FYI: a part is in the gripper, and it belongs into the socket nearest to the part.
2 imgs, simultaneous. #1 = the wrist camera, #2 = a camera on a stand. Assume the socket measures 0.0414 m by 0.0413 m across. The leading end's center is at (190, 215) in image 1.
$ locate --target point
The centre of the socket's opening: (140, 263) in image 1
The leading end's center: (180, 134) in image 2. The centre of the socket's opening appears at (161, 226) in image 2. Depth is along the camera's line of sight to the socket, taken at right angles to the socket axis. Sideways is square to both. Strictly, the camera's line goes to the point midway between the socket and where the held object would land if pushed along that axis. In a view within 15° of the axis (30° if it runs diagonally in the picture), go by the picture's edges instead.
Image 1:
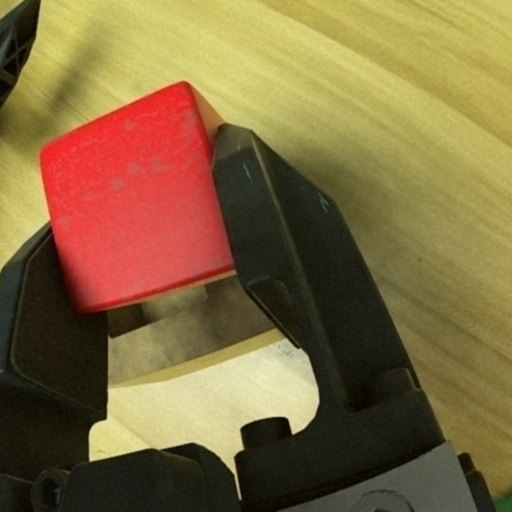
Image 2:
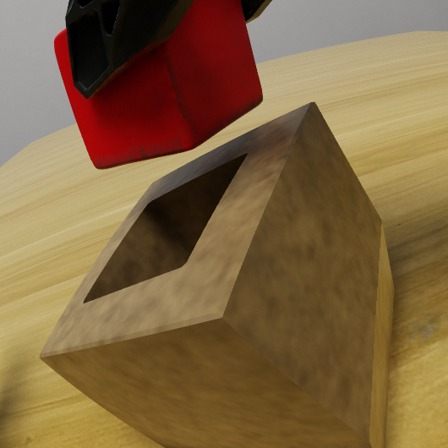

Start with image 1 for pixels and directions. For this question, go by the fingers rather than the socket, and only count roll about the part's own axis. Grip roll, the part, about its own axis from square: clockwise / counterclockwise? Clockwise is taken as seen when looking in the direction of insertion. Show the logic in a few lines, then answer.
Across its leading end, its midline runs from (171, 152) to (211, 282)
Square in the fingers, that would run from (166, 154) to (217, 280)
So it's rolled about 5° clockwise
=> Clockwise

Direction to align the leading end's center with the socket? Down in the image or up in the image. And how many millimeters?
Down, 18.9 mm

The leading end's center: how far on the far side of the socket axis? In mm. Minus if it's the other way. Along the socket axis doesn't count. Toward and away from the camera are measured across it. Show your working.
Image 1: leading end at (190, 215), socket at (140, 263)
Image 2: leading end at (180, 134), socket at (161, 226)
Let g be the gap along the axis, d the offset away from image 1's camera, and s the offset downward in image 1
s ≈ -18.9 mm
In image 1 it looks -11.5 mm out along the axis: 0.63 g + 0.77 d + 0.08 s = -11.5
In image 2 it looks 16.4 mm out along the axis: 0.96 g - 0.02 d - 0.28 s = 16.4
Solving: g = 11.1 mm, d = -22.1 mm
=> -22.1

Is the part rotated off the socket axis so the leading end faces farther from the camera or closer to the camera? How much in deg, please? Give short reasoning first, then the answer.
If it were straight, the part would be seen about 35° from end-on
It's seen about 20° from end-on
Its back end leans 35 - 20 = 15° closer to the camera, so its leading end points farther from the camera
=> Farther, 15°

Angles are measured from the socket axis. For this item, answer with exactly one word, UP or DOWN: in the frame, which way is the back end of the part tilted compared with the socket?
DOWN

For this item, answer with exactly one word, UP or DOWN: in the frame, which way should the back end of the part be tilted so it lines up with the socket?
UP

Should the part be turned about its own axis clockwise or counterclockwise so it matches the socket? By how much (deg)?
Counterclockwise, 6°

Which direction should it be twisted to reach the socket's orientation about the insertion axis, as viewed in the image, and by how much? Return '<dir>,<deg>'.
counterclockwise,6
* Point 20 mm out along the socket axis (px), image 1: (98, 254)
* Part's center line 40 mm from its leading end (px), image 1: (125, 199)
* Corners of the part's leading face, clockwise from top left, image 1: (115, 175), (233, 126), (279, 259), (149, 300)
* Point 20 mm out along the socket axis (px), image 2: (111, 162)
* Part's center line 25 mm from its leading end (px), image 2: (155, 52)
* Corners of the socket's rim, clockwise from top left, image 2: (148, 202), (249, 151), (184, 266), (81, 304)
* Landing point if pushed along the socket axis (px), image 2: (201, 164)
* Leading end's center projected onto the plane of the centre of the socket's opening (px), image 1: (209, 223)

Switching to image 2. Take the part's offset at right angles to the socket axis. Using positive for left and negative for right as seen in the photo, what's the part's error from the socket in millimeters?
-18.8 mm

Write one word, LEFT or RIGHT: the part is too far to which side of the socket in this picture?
RIGHT
